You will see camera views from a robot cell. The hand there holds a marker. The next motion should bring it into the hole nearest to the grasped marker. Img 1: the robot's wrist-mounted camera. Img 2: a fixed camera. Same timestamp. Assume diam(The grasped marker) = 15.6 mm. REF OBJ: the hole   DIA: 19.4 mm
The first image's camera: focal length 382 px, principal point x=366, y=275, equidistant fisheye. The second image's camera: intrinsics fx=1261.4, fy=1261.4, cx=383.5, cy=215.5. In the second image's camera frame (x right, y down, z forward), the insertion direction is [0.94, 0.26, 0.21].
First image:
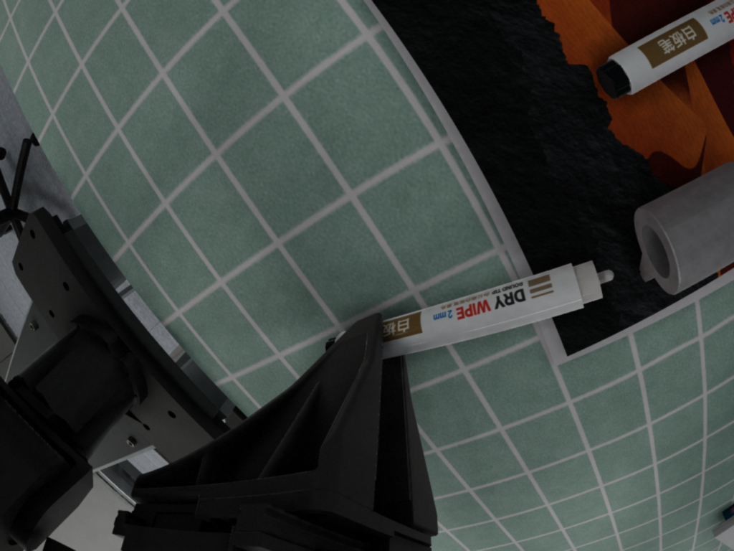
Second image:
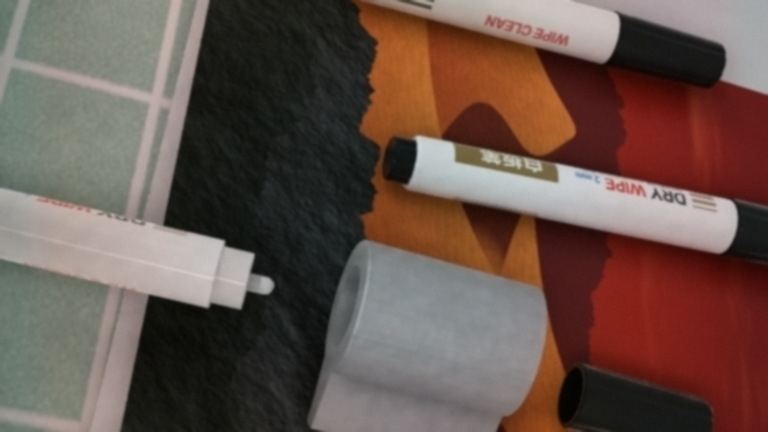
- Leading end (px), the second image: x=273, y=287
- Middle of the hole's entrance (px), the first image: x=655, y=251
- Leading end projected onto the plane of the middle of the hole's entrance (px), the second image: x=346, y=306

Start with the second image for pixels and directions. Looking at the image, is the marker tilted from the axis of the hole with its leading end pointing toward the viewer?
Yes

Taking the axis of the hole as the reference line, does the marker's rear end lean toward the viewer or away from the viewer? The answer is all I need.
Away

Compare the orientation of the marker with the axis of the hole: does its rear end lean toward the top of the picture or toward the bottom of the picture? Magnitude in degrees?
Down, 1.4 degrees
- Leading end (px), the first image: x=613, y=273
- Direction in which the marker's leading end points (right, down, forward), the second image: [0.97, 0.23, 0.06]

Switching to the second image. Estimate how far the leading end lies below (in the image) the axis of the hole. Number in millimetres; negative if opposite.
0
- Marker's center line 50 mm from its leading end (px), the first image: x=478, y=314

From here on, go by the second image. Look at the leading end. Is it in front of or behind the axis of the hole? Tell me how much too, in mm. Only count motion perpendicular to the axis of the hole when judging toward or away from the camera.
0 mm

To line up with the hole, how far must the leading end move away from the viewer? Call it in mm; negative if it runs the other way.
0
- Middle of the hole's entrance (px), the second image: x=346, y=305
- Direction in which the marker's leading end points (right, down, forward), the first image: [0.83, -0.29, -0.48]
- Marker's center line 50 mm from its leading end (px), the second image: x=57, y=236
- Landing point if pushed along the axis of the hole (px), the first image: x=655, y=252
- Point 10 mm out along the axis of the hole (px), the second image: x=304, y=294
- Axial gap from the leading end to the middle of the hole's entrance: 17 mm

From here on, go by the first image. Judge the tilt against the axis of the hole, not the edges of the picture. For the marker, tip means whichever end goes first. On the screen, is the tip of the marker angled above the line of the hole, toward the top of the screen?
No
